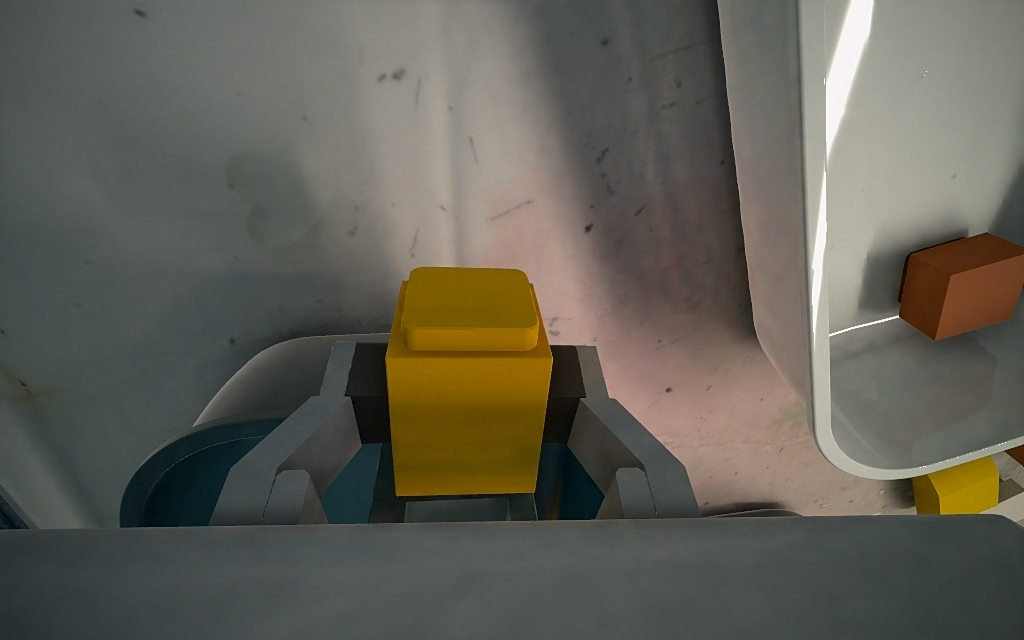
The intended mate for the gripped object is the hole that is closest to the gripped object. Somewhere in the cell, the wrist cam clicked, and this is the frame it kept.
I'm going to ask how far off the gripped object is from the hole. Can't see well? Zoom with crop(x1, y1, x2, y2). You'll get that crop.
crop(210, 160, 670, 620)
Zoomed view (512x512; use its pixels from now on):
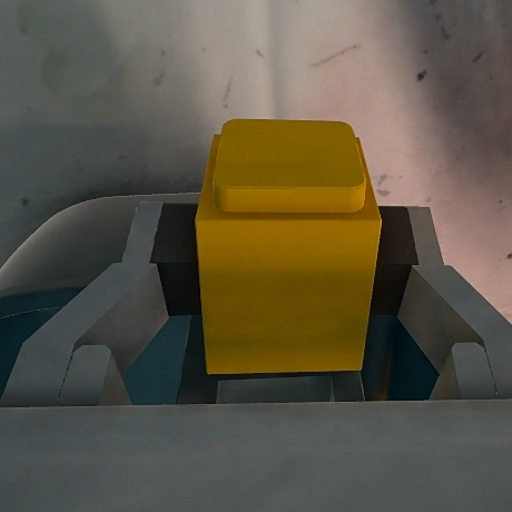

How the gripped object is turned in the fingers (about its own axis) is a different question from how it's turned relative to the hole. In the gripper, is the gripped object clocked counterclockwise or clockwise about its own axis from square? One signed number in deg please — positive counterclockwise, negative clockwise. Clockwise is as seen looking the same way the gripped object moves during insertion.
1

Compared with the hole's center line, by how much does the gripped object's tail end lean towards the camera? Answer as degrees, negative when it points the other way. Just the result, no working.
0

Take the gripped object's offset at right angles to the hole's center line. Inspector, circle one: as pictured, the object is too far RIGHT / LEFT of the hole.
Right

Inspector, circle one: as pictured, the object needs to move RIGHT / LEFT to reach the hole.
Left

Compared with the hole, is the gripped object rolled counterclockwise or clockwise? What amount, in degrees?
Clockwise, 1 degree

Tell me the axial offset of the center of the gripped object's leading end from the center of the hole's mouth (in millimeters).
41.1 mm

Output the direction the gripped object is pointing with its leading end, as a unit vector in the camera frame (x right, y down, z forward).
[-0.07, 0.85, 0.52]

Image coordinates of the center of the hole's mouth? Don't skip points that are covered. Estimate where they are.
[276, 428]

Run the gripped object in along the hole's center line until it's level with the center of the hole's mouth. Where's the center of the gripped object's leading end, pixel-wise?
[283, 427]

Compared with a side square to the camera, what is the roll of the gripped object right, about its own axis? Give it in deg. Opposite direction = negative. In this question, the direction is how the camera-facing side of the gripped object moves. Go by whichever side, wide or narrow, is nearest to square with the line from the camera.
2

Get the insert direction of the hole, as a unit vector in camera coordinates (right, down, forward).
[-0.06, 0.85, 0.52]

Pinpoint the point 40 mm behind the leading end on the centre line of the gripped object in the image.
[289, 164]

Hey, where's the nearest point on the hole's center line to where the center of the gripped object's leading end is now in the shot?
[276, 317]

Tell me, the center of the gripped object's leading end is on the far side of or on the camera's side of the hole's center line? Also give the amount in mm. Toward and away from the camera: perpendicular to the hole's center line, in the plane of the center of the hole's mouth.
Far side, 0.3 mm

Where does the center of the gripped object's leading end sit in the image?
[284, 315]
